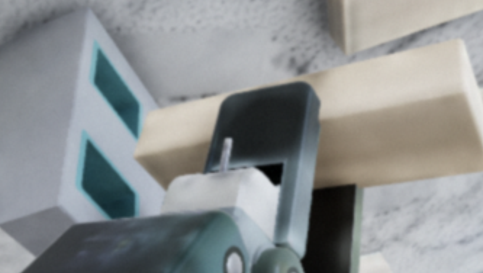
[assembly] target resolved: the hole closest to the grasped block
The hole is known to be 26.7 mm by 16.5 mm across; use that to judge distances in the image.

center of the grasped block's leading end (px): (166, 163)
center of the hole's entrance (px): (110, 191)
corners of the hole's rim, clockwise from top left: (87, 137), (135, 194), (133, 242), (81, 187)
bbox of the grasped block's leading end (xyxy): [130, 110, 197, 213]
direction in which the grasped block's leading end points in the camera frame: [-0.87, 0.18, 0.47]
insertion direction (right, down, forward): [-0.93, 0.31, 0.22]
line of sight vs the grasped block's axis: 55.8 degrees
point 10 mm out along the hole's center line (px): (144, 180)

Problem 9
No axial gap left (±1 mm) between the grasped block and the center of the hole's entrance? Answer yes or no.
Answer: no
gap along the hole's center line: 18.4 mm
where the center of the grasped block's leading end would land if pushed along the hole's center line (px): (103, 183)
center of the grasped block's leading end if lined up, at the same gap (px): (173, 171)

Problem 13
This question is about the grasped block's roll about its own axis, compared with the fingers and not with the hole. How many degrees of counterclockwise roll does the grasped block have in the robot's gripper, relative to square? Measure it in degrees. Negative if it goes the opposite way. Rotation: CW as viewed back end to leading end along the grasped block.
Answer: -2.4

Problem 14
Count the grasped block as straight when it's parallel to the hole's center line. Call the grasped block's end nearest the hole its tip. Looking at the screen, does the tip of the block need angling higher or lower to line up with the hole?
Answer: Lower

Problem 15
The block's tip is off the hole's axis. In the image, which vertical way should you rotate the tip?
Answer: Down

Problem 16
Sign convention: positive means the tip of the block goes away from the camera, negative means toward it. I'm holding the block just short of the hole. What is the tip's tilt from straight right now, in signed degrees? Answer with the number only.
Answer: 15.1

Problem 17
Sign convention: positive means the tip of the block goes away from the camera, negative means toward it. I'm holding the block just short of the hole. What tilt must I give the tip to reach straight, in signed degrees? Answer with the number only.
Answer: -15.1

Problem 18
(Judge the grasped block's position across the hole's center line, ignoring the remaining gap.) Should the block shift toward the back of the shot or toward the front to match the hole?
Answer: Toward the back

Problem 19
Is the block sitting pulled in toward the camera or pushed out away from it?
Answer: Pulled in toward the camera, 3.2 mm.
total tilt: 16.3 degrees
